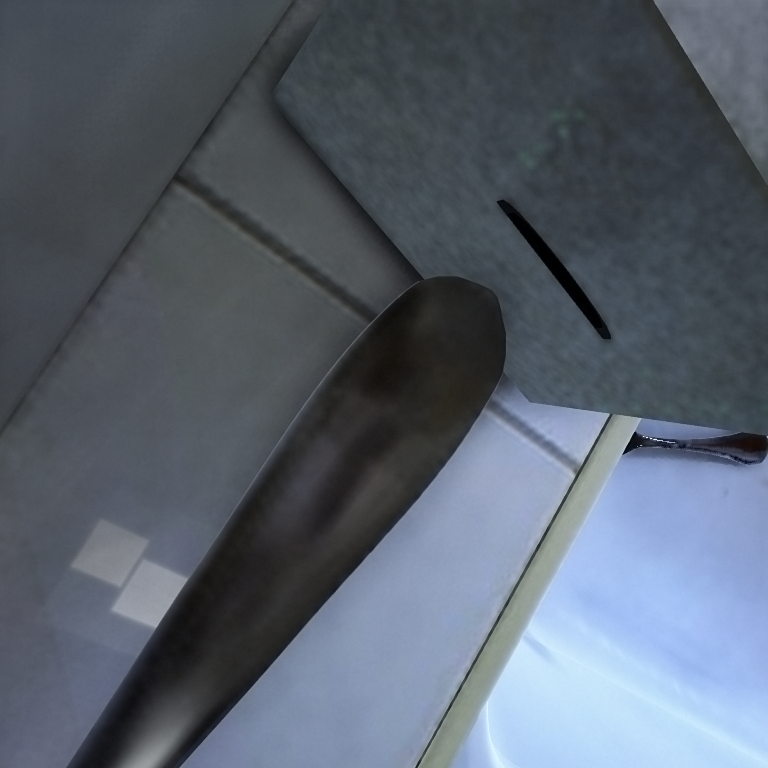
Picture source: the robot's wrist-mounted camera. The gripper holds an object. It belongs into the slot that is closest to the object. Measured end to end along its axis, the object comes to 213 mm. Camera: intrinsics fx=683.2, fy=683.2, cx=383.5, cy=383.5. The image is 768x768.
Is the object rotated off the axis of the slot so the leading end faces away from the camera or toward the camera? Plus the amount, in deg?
7° away

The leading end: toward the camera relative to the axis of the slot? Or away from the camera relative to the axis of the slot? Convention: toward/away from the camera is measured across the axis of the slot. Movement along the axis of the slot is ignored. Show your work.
Leading end at (490, 293), slot at (559, 271)
Gap along the axis ≈ 7.2 mm
Pushed straight in, it lands at (520, 259)
Its miss has a component of 16.4 px away from the camera
Scale that way ≈ 3.43 px/mm
Offset = 16.4 / 3.43 = 4.8 mm
=> away

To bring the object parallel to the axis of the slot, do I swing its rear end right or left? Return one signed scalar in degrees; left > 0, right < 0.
4
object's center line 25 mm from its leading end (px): (389, 421)
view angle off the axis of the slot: 61°
